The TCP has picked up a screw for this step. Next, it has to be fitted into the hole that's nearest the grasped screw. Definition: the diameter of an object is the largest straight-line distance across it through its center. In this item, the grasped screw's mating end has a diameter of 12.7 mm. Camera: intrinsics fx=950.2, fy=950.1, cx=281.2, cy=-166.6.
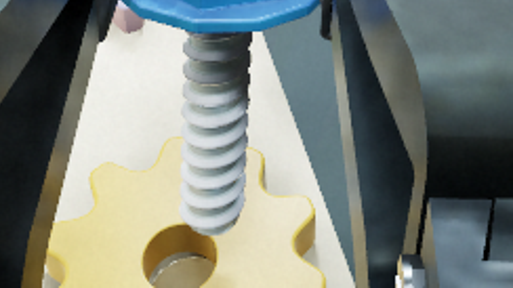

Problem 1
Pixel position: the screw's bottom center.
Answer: x=211, y=213
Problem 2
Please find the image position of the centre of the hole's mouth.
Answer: x=179, y=258
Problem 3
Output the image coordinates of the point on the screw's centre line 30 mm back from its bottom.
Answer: x=216, y=65
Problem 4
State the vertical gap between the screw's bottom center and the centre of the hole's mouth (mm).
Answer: 13 mm
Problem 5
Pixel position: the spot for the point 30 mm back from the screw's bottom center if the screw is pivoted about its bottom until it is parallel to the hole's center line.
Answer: x=198, y=100
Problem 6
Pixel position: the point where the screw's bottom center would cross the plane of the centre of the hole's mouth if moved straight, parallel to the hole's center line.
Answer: x=216, y=255
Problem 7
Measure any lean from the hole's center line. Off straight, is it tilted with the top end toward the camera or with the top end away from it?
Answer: Top away
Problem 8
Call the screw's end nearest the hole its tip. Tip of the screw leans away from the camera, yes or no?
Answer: No
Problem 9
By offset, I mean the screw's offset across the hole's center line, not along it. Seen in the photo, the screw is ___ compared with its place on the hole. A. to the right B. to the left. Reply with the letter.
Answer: A
